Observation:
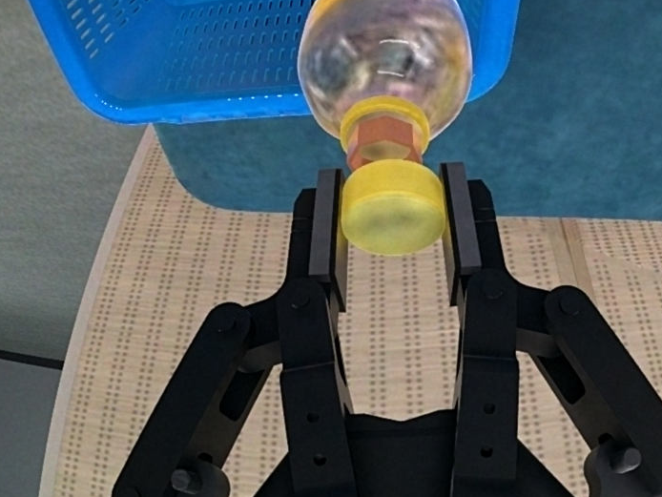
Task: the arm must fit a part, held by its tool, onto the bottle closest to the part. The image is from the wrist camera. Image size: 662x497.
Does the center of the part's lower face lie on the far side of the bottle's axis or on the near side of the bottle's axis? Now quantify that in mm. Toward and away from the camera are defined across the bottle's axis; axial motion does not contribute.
near side, 4 mm
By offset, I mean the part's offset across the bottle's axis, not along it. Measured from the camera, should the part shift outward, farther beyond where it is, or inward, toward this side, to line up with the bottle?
Outward
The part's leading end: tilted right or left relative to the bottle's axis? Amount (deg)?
0 deg
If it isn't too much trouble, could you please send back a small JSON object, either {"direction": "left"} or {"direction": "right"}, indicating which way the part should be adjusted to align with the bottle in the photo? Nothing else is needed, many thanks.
{"direction": "left"}
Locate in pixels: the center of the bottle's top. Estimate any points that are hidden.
(384, 163)
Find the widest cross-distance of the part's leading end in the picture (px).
99 px
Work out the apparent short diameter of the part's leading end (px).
64 px
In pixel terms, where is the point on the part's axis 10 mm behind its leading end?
(393, 218)
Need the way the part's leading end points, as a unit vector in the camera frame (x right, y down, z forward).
[-0.03, -0.80, 0.60]
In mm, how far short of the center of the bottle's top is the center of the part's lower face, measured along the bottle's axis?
15 mm
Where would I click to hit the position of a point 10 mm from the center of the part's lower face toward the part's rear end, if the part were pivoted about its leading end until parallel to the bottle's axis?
(393, 218)
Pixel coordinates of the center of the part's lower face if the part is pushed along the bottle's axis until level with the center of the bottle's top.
(392, 155)
